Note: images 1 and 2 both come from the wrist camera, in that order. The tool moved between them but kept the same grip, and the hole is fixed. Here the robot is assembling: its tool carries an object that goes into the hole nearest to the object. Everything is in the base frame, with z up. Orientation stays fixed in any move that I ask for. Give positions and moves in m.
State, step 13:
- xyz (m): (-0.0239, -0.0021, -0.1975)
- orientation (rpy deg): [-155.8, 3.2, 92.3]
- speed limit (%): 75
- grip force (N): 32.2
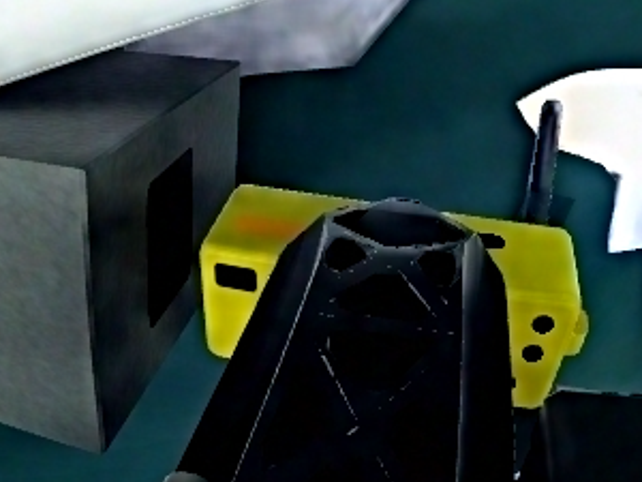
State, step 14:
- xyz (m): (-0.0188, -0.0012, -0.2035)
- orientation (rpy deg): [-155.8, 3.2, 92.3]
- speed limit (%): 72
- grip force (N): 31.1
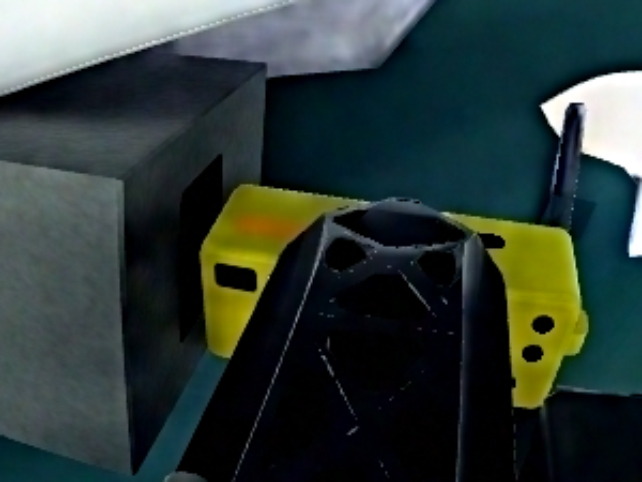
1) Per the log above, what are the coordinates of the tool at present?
(-0.0188, -0.0012, -0.2035)
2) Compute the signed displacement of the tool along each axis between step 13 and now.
(0.0051, 0.0009, -0.0060)
